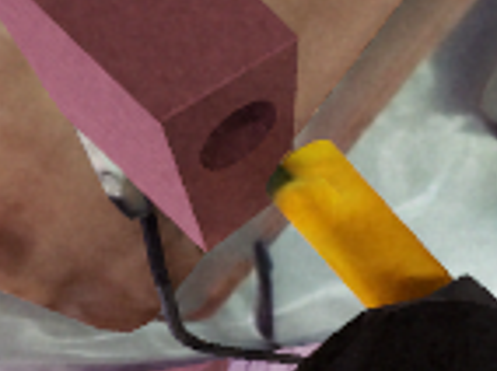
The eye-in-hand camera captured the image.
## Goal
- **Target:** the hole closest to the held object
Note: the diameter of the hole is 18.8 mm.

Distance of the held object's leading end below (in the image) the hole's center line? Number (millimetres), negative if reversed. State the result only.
-4.1
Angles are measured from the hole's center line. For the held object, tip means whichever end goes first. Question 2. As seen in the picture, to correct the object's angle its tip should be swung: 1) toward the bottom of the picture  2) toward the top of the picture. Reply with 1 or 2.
1
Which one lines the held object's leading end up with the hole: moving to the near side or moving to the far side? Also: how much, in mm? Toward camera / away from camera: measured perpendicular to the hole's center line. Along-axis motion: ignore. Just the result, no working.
Near side, 7.9 mm
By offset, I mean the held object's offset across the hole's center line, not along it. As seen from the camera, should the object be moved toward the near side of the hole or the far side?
near
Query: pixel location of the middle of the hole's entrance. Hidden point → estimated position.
[240, 136]
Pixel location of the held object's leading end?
[285, 153]
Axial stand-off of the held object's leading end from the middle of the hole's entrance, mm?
5.9 mm
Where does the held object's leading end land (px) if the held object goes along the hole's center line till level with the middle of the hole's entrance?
[266, 134]
